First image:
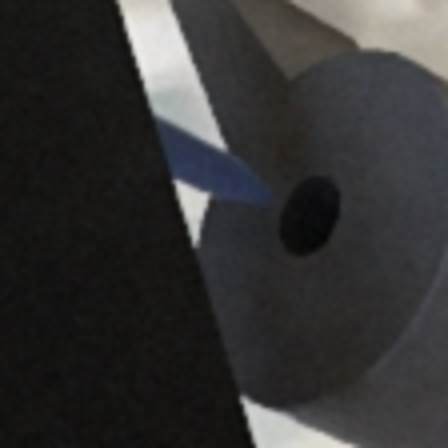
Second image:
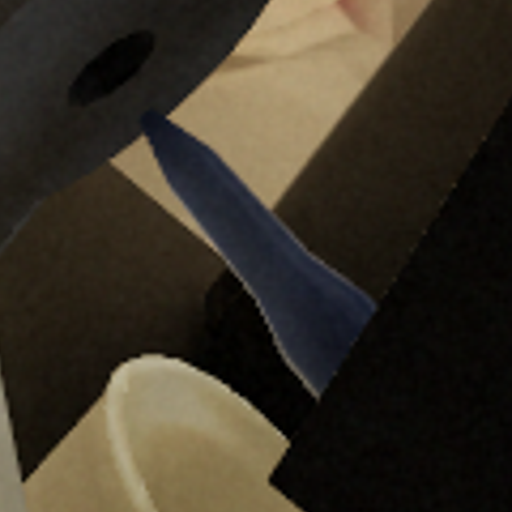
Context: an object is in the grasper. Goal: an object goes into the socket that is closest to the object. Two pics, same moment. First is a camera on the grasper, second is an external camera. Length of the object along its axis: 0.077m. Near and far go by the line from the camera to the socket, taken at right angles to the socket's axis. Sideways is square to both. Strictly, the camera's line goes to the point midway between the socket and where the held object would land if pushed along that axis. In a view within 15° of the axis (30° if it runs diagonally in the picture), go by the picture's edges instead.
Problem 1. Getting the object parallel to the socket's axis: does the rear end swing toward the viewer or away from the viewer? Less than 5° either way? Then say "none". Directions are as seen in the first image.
none
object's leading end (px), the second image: (145, 114)
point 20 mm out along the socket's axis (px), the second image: (234, 216)
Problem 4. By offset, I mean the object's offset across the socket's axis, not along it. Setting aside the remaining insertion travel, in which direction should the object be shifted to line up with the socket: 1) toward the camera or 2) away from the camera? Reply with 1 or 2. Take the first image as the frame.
1
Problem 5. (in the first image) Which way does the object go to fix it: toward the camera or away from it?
Toward the camera, 2 mm.
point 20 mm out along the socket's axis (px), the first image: (191, 154)
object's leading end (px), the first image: (269, 198)
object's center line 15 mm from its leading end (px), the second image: (240, 226)
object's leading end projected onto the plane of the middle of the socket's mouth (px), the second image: (112, 75)
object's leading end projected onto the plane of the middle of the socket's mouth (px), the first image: (301, 215)
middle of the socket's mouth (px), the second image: (111, 69)
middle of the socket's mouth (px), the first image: (309, 214)
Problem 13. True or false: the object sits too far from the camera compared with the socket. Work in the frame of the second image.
True
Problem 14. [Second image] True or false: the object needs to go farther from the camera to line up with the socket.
False
